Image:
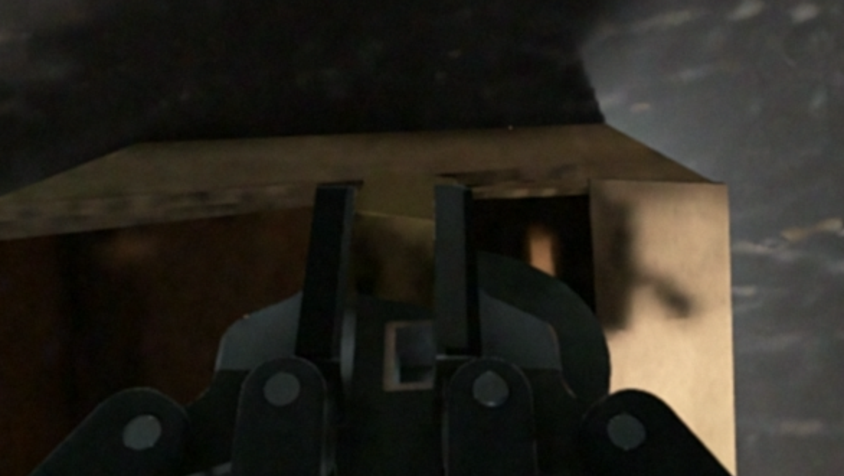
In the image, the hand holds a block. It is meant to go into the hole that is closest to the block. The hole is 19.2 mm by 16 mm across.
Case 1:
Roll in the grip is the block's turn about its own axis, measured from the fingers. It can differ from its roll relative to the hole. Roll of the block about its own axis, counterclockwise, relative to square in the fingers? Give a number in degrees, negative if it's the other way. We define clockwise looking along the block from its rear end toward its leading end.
-15
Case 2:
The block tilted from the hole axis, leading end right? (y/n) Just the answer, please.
no
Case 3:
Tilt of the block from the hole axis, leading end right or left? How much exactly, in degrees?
6° left
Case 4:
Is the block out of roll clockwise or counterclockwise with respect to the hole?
clockwise
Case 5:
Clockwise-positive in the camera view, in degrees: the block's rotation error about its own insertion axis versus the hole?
15°
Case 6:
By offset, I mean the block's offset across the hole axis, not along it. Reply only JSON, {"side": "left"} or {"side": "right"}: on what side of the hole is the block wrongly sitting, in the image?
{"side": "left"}
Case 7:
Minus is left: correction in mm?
5.9 mm
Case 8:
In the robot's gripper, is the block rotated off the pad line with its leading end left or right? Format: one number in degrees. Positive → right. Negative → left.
-2
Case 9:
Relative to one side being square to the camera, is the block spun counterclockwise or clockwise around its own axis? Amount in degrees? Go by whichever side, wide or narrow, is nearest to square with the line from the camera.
14° clockwise
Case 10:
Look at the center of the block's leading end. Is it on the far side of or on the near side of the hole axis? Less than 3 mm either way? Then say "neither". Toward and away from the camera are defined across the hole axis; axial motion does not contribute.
neither
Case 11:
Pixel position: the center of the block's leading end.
(404, 277)
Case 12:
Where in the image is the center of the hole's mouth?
(440, 351)
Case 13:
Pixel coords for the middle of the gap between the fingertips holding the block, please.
(395, 218)
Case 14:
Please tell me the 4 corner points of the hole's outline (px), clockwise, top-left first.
(395, 327), (483, 322), (489, 378), (393, 383)
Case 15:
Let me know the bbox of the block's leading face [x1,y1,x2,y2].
[348, 246, 457, 312]
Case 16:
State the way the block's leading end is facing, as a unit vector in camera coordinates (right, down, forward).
[-0.06, 0.83, 0.55]
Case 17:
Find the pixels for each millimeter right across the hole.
4.8
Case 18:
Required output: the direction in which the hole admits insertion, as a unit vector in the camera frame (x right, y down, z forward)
[0.06, 0.83, 0.55]
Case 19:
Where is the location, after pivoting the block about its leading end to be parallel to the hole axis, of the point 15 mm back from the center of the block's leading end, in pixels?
(398, 215)
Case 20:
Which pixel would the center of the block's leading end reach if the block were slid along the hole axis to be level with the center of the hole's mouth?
(411, 352)
